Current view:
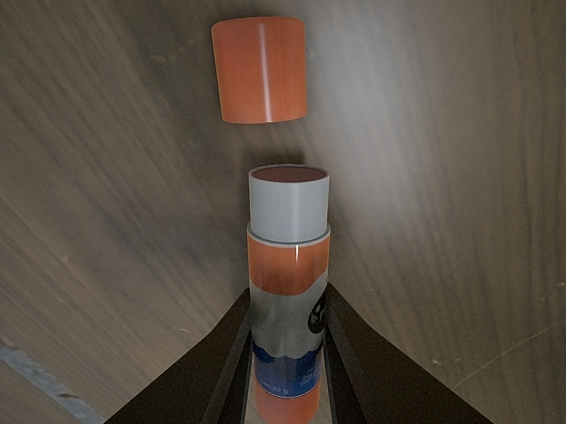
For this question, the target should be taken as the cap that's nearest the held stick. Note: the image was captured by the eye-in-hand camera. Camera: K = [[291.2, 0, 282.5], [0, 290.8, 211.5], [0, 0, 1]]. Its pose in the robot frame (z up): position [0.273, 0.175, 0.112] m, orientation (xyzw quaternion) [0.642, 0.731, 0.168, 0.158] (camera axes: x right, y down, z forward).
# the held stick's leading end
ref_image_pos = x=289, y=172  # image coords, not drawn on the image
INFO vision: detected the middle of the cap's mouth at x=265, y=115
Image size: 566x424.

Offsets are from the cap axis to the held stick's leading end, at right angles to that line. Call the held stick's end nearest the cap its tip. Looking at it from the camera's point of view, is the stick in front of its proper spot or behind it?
front

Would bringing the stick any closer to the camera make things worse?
Yes

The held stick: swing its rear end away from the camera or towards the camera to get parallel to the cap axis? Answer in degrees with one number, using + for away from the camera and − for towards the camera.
6

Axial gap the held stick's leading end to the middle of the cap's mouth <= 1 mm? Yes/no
No

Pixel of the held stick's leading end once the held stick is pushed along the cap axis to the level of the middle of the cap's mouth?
x=286, y=122

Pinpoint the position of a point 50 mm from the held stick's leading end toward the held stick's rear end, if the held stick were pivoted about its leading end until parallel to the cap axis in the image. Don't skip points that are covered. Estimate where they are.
x=294, y=298

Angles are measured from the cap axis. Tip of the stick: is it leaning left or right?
Right.

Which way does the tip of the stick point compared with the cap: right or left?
Right

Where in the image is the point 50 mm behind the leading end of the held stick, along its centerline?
x=287, y=307

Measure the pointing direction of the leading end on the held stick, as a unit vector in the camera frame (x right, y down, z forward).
[0.00, -0.93, -0.36]

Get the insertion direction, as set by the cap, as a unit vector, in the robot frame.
[-0.98, -0.18, 0.00]

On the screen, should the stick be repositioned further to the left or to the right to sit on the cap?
It should be repositioned further to the left.

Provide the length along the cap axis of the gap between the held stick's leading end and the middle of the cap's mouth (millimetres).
14.6 mm

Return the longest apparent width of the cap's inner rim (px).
79 px

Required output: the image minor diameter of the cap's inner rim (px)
12 px

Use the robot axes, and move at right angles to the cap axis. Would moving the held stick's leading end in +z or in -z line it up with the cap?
-z

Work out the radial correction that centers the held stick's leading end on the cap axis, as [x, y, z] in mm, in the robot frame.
[1.2, -7.0, -14.3]

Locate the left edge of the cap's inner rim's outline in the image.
x=225, y=118
